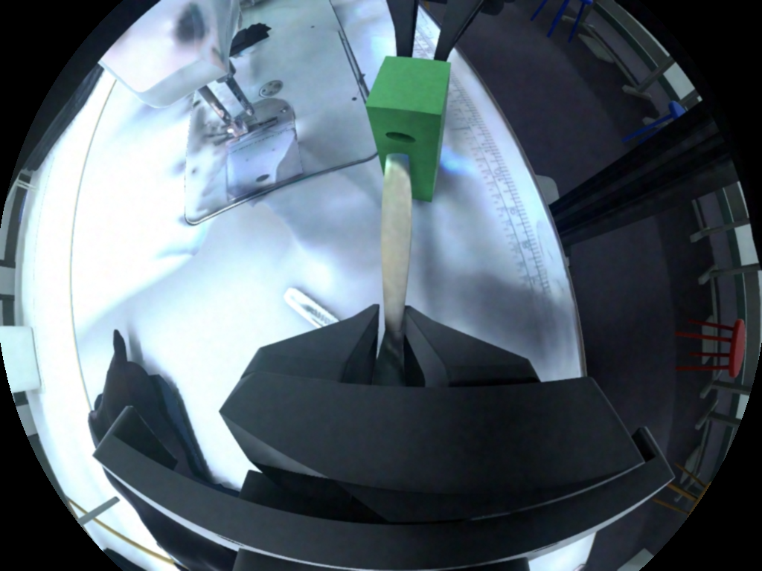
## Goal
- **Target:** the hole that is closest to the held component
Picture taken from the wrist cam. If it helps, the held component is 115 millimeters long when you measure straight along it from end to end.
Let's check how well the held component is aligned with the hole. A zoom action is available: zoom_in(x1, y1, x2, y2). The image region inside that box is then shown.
zoom_in(320, 110, 470, 260)
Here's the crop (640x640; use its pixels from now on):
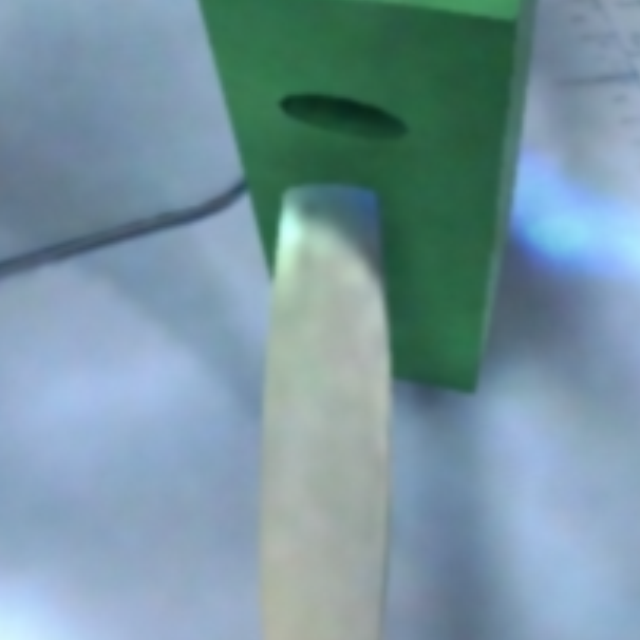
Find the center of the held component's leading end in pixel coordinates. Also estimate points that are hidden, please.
(330, 194)
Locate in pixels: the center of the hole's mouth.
(343, 116)
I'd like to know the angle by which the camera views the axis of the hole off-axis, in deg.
54
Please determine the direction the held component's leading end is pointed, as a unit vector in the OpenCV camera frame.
[0.03, -1.00, 0.07]
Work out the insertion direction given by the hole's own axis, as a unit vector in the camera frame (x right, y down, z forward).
[0.24, -0.97, 0.07]
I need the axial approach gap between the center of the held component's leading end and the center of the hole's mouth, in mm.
5
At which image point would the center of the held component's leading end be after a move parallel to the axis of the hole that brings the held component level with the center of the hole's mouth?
(341, 155)
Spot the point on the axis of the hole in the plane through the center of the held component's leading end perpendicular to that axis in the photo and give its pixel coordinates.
(332, 156)
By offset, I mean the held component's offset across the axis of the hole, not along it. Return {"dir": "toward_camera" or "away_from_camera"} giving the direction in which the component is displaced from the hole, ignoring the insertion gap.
{"dir": "away_from_camera"}
